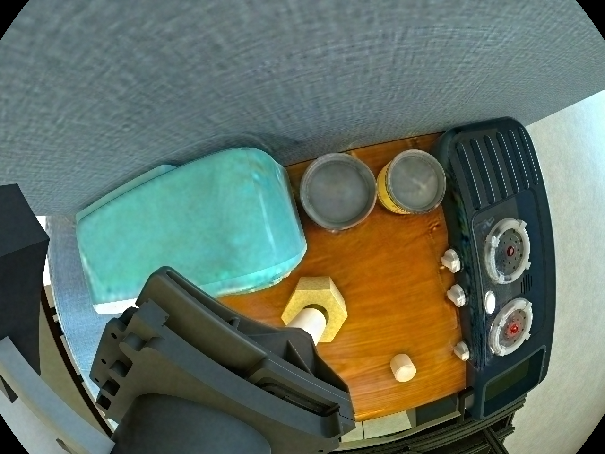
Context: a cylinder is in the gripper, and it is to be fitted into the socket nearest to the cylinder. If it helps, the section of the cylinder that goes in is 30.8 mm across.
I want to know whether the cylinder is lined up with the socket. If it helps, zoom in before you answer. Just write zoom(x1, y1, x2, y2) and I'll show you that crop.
zoom(260, 260, 360, 360)
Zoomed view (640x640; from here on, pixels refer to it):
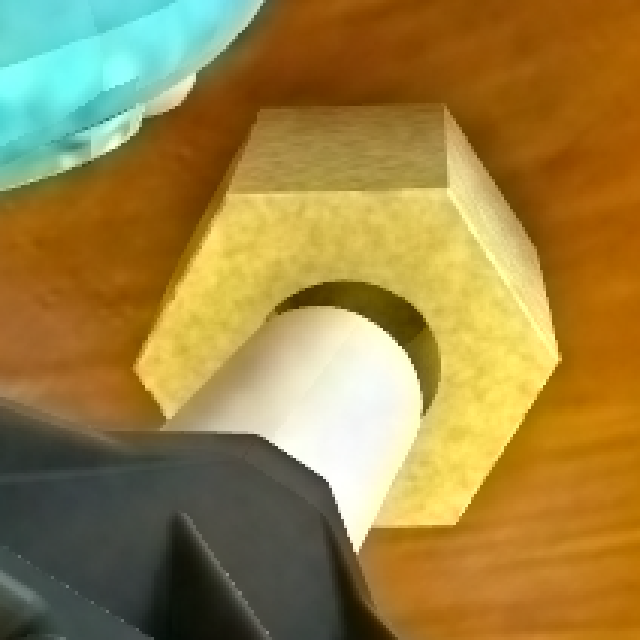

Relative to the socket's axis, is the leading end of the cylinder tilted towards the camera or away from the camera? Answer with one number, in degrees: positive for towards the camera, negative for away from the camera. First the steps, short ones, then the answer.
Leading end at (325, 397)
20 mm back along its center line: (292, 442)
If it were straight, that would be at (317, 455)
The difference has a component of 8.4 px towards the camera
At about 6.14 px/mm, that's 8.4 / 6.14 = 1.4 mm
Its tail end leans asin(1.4 / 20) = 4° that way, so its leading end points away from the camera
Final answer: -4

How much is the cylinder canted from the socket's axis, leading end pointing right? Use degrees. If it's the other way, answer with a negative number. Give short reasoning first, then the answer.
Leading end at (325, 397)
20 mm back along its center line: (292, 442)
If it were straight, that would be at (317, 455)
The difference has a component of 26.3 px left
At about 7.06 px/mm, that's 26.3 / 7.06 = 3.7 mm
Its tail end leans asin(3.7 / 20) = 11° that way, so its leading end points right
Final answer: 11
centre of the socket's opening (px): (344, 368)
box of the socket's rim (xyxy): [248, 280, 440, 452]
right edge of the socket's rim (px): (440, 379)
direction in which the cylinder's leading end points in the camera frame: [0.27, 0.04, 0.96]
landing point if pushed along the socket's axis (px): (330, 361)
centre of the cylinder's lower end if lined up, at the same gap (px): (339, 405)
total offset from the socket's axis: 2.5 mm
